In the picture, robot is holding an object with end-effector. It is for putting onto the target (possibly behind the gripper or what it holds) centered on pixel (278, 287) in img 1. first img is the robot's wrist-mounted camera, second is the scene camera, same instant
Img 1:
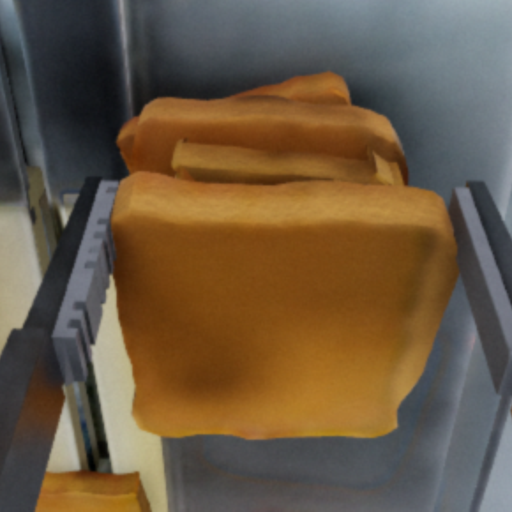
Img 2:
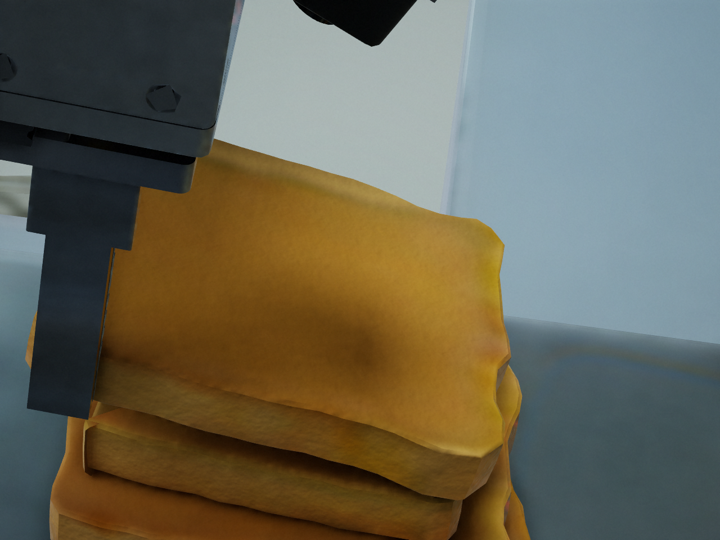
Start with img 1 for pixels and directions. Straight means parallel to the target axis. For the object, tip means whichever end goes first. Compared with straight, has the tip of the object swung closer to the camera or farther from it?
closer

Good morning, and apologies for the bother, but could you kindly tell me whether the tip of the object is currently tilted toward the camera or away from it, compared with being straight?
Toward

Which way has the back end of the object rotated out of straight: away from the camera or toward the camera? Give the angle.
Away from the camera, 9°

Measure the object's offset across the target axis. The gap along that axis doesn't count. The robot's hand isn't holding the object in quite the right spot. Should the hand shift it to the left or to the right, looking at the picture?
It should shift it to the right.

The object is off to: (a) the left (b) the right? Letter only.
a

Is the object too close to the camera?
Yes.

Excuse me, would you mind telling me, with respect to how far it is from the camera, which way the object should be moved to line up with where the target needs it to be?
Farther from the camera
